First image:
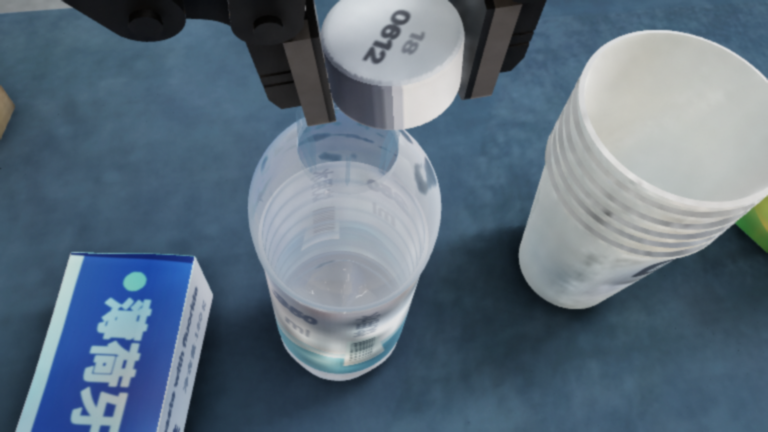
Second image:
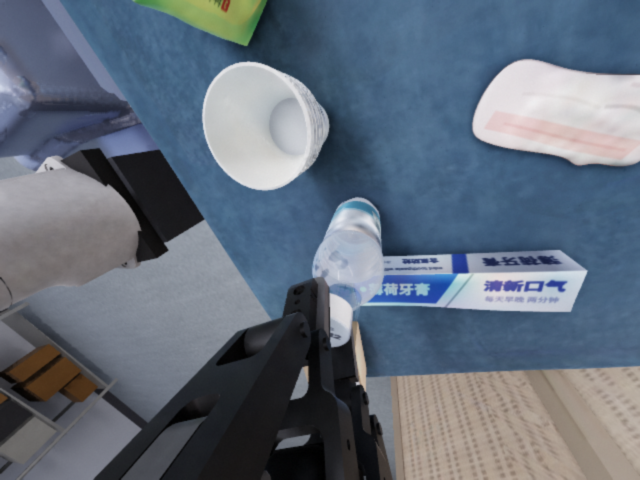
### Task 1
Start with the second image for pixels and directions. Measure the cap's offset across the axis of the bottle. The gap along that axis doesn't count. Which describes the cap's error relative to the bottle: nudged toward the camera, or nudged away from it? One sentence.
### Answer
It's nudged toward the camera.

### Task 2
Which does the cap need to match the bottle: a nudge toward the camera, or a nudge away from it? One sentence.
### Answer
It needs a nudge away from the camera.

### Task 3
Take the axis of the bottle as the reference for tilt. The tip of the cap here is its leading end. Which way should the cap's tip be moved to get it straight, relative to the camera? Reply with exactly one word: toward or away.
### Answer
away

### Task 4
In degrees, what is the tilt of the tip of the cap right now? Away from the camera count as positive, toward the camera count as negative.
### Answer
-7°

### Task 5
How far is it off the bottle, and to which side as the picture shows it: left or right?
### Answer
7.8 mm to the left
